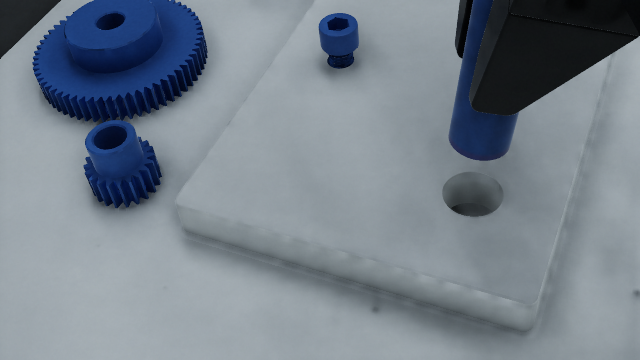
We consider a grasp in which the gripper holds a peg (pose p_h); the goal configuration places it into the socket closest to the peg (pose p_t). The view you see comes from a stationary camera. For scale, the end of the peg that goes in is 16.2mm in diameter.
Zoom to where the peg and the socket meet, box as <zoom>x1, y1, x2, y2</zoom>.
<zoom>350, 90, 540, 280</zoom>
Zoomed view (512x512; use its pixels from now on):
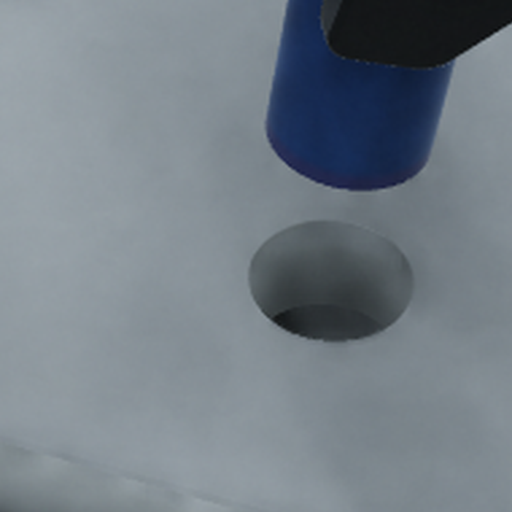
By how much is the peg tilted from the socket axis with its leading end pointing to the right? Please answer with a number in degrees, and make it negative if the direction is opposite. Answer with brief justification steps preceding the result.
Leading end at (347, 136)
10 mm back along its center line: (365, 57)
If it were straight, that would be at (353, 59)
The difference has a component of 11.1 px to the right
At about 10.97 px/mm, that's 11.1 / 10.97 = 1.0 mm
Its back end leans asin(1.0 / 10) = 6° that way, so its leading end points to the left
=> -6
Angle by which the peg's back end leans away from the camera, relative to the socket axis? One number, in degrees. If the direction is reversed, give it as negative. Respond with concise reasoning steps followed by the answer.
If it were straight, the peg would be seen about 46° from end-on
It's seen about 48° from end-on
Its back end leans 48 - 46 = 2° further from the camera, so its leading end points nearer to the camera
=> 2
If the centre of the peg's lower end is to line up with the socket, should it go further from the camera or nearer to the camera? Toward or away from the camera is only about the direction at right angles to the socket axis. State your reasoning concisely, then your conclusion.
Leading end at (347, 136), socket at (330, 278)
Gap along the axis ≈ 22.3 mm
Pushed straight in, it lands at (335, 289)
Its miss has a component of 10.9 px nearer to the camera
Scale that way ≈ 7.18 px/mm
Offset = 10.9 / 7.18 = 1.5 mm
=> Further
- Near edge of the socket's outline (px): (325, 340)
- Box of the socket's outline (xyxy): [249, 219, 412, 340]
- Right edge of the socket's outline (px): (414, 284)
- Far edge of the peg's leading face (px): (351, 81)
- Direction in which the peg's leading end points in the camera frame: [-0.02, 0.70, 0.72]
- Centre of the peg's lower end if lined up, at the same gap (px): (342, 124)
